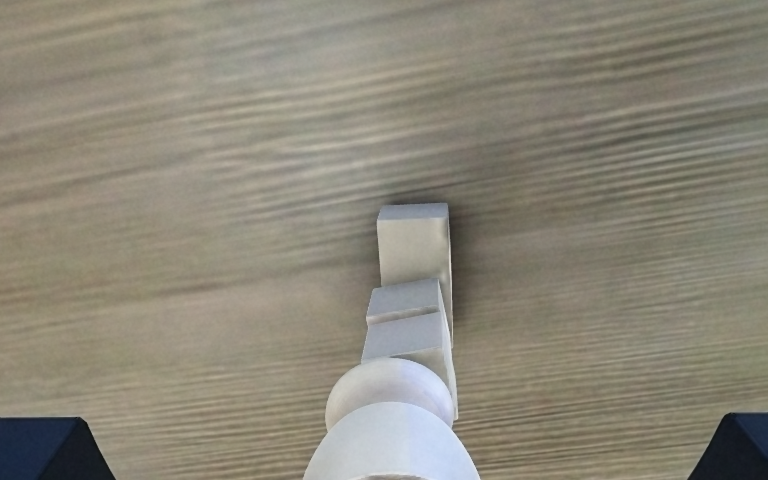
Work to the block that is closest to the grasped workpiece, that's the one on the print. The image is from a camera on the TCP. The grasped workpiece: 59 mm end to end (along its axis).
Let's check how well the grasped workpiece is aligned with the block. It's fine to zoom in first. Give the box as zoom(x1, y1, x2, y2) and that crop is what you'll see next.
zoom(300, 260, 520, 480)
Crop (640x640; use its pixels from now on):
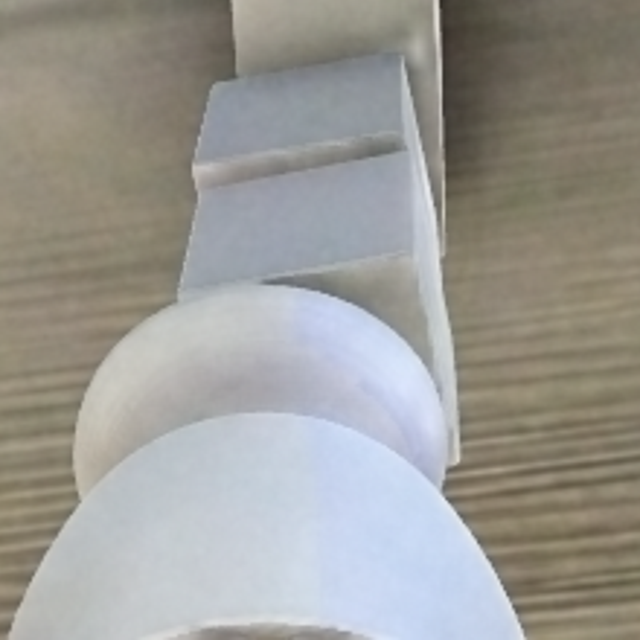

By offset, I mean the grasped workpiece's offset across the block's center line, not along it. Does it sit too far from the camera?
No.

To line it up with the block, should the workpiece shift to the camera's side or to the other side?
the other side

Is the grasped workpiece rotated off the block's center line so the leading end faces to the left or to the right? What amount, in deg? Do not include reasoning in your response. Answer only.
4 degrees left

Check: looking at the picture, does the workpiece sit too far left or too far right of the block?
Too far left

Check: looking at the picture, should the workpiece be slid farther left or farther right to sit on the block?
Farther right

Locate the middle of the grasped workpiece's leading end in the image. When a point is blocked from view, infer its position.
(260,446)

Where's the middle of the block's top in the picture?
(319,386)

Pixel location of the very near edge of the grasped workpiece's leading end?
(270,280)

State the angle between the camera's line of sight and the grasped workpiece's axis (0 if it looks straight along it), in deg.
34

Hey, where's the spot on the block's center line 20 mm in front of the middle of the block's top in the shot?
(315,488)

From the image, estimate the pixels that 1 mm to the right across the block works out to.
8.4

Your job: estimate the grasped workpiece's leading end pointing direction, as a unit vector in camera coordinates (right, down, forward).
[0.00, -0.31, 0.95]

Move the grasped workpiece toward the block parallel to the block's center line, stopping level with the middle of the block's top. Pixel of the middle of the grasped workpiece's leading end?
(267,369)

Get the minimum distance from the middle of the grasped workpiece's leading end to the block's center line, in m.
0.007
